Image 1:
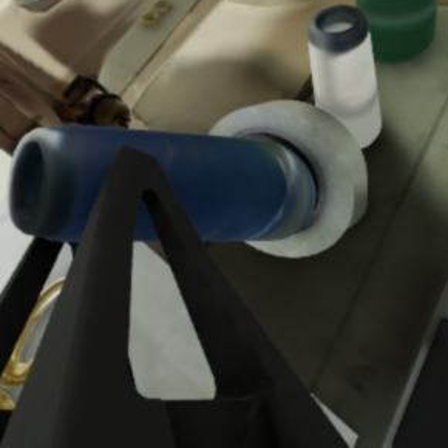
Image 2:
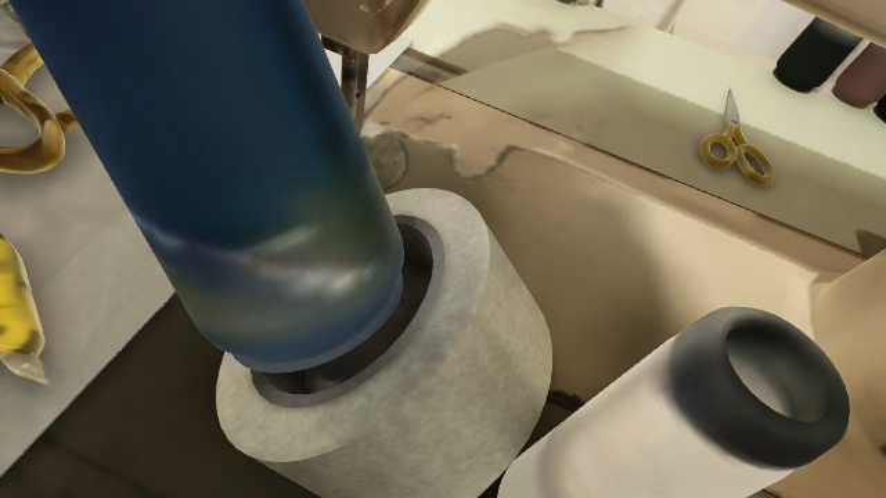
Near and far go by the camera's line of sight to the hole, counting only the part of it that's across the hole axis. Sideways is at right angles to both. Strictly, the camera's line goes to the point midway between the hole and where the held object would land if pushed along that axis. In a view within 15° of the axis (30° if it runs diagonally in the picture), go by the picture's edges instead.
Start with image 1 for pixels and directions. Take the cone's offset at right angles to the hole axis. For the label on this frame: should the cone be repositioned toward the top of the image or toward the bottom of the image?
Top
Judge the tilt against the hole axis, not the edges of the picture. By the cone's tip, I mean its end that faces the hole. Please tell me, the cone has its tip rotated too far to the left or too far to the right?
Too far to the right.
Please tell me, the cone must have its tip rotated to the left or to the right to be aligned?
To the left.
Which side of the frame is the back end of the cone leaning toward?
Left
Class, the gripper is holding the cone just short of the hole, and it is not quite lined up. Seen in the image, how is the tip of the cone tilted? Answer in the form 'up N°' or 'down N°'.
down 14°
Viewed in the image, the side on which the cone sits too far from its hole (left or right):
Right
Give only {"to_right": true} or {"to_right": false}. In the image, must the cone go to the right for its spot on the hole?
{"to_right": false}
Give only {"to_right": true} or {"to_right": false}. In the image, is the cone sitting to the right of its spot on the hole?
{"to_right": true}
